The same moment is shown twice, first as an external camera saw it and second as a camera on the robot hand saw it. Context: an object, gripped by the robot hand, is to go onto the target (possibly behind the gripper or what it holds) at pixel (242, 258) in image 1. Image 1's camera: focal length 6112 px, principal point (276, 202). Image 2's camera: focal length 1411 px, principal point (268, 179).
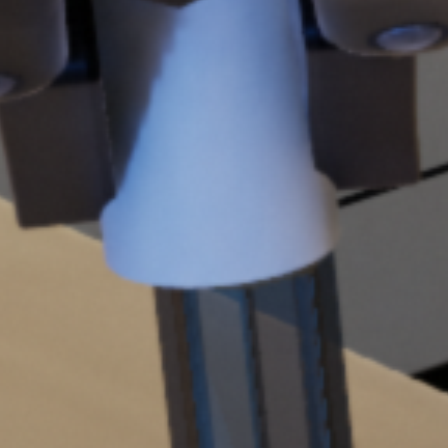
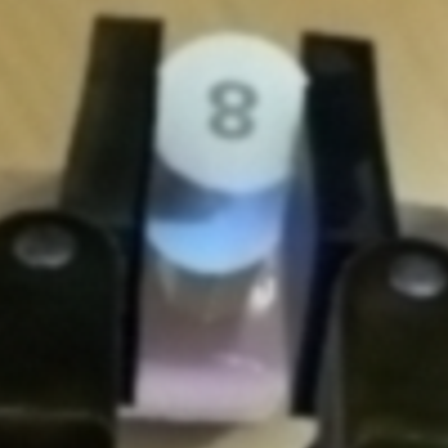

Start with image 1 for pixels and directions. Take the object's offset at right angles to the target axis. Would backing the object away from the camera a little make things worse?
Yes
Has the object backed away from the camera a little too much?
Yes
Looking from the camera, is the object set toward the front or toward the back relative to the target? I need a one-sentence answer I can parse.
It is set toward the back.
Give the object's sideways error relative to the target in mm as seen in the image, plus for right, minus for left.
-1.4 mm
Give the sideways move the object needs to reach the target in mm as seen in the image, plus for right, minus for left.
+1.4 mm
